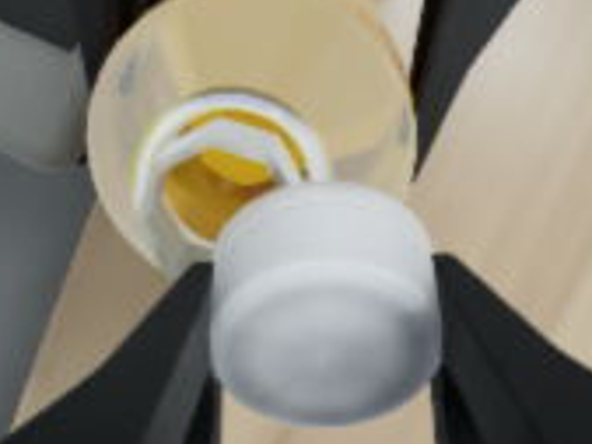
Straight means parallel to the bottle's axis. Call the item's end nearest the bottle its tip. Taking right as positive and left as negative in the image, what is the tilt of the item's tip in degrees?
-6°

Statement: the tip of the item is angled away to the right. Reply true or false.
false

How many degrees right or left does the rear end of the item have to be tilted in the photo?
6° left.

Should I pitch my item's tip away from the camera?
Yes.

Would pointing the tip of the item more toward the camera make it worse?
Yes

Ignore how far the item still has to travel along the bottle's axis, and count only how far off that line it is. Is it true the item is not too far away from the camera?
No

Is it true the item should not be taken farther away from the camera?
Yes

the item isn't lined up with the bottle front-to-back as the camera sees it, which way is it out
back, away from the camera

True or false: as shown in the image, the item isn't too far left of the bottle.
True

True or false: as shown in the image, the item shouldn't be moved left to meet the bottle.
False
